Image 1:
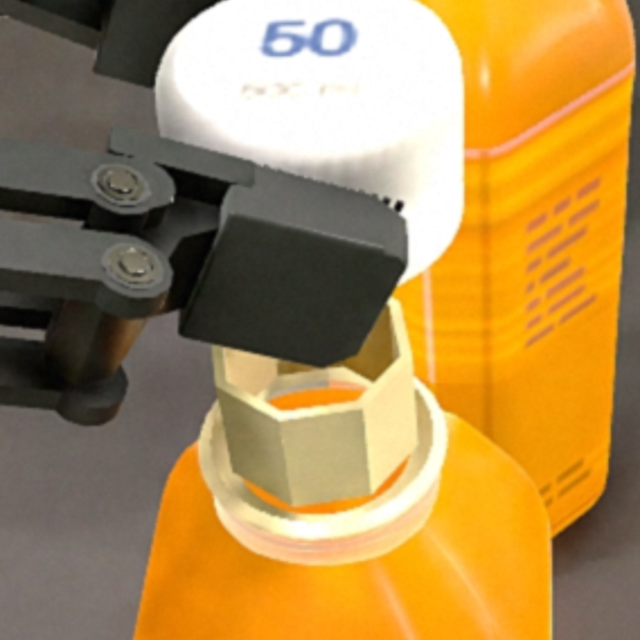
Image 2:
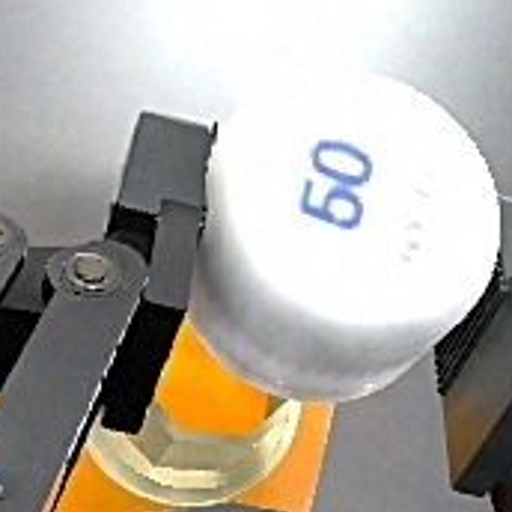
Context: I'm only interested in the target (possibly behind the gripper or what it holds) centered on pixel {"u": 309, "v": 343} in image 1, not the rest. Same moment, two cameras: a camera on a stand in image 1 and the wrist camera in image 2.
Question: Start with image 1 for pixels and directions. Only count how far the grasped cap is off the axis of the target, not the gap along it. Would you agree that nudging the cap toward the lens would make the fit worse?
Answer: Yes

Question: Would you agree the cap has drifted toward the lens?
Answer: Yes

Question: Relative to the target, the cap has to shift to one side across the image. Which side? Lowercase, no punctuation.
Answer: left

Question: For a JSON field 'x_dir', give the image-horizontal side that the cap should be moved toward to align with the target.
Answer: left

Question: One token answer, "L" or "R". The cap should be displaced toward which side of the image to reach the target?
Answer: L
